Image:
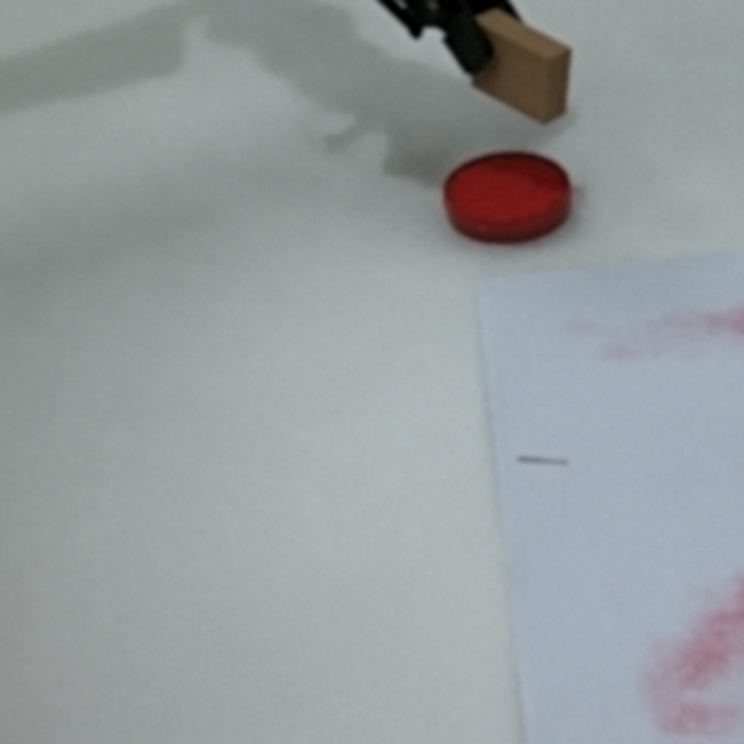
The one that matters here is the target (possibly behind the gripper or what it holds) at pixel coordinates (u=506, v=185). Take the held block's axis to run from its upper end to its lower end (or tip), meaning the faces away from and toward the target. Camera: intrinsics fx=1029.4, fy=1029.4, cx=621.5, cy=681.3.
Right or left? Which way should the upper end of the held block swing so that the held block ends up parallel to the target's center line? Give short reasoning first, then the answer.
Lower end at [518, 100]
20 mm back along its center line: [520, 55]
If it were straight, that would be at [513, 54]
The difference has a component of 7.2 px right
At about 2.2 px/mm, that's 7.2 / 2.2 = 3.3 mm
Its upper end leans asin(3.3 / 20) = 9° that way, so its lower end points left
Answer: left
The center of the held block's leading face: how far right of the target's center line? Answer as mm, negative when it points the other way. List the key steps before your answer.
Lower end at [518, 100], target at [506, 185]
Gap along the axis ≈ 36.5 mm
Pushed straight on, it lands at [526, 175]
Its miss has a component of 20.8 px right
Scale that way ≈ 2.01 px/mm
Offset = 20.8 / 2.01 = 10.3 mm
Answer: 10.3
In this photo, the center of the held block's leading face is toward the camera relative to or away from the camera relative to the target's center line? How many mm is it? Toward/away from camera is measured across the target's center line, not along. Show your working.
Lower end at [518, 100], target at [506, 185]
Gap along the axis ≈ 36.5 mm
Pushed straight on, it lands at [526, 175]
Its miss has a component of 8.2 px away from the camera
Scale that way ≈ 1.09 px/mm
Offset = 8.2 / 1.09 = 7.5 mm
Answer: away, 7.5 mm
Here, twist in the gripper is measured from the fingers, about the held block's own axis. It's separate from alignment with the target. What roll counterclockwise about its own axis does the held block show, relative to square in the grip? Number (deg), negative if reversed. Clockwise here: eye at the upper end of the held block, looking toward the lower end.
-1
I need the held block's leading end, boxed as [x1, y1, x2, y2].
[470, 75, 566, 126]
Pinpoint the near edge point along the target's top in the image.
[510, 221]
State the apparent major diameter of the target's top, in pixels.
127 px
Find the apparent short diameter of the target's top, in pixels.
69 px
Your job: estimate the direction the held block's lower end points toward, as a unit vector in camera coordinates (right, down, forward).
[-0.14, 0.56, 0.82]
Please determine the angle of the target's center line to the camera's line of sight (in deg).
61°
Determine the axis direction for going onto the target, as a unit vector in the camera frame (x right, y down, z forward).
[0.03, 0.57, 0.82]
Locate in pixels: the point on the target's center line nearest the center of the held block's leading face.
[497, 110]
